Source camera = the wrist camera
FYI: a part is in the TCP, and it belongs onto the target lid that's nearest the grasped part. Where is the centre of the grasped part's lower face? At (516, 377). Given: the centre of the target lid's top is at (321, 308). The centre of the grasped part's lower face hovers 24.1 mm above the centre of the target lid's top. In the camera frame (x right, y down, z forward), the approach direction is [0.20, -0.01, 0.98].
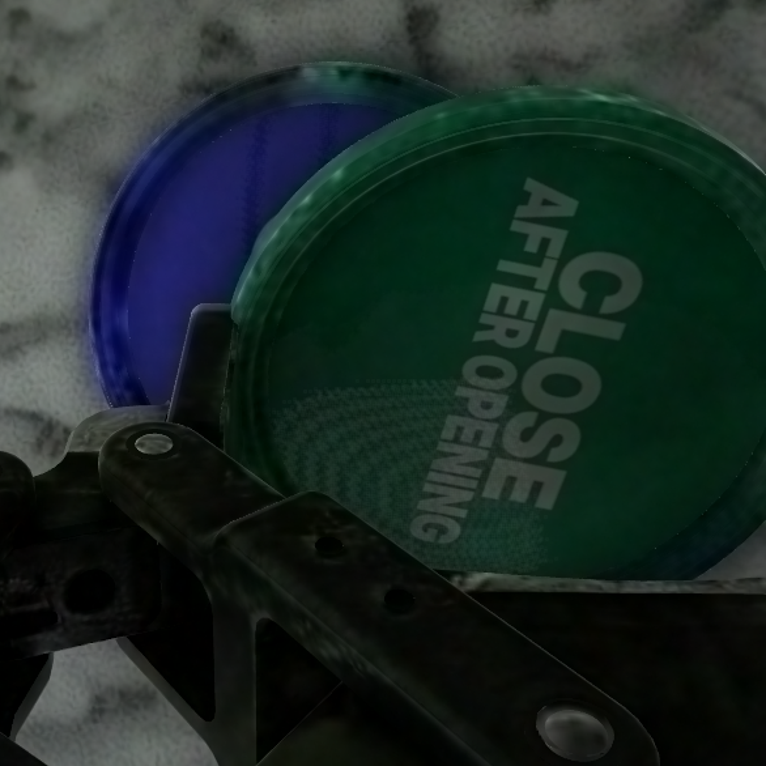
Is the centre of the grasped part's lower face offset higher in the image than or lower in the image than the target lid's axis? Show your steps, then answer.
Leading end at (516, 377), target lid at (321, 308)
Gap along the axis ≈ 24.1 mm
Pushed straight on, it lands at (513, 372)
Its miss has a component of 63.9 px down in the image
Scale that way ≈ 5.85 px/mm
Offset = 63.9 / 5.85 = 10.9 mm
Answer: lower

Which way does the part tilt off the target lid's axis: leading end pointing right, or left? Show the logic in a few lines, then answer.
Leading end at (516, 377)
10 mm back along its center line: (528, 413)
If it were straight, that would be at (517, 380)
The difference has a component of 11.1 px right
At about 7.4 px/mm, that's 11.1 / 7.4 = 1.5 mm
Its tail end leans asin(1.5 / 10) = 9° that way, so its leading end points left
Answer: left

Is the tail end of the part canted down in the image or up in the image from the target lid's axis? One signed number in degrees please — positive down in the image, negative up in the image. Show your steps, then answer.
Leading end at (516, 377)
10 mm back along its center line: (528, 413)
If it were straight, that would be at (517, 380)
The difference has a component of 33.7 px down in the image
At about 7.2 px/mm, that's 33.7 / 7.2 = 4.7 mm
Its tail end leans asin(4.7 / 10) = 28° that way, so its leading end points up in the image
Answer: 28

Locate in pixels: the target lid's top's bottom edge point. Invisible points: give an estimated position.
(320, 555)

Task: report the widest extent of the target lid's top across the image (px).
493 px

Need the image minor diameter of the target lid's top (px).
485 px

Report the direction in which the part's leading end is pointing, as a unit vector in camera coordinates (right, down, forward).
[0.03, -0.48, 0.88]
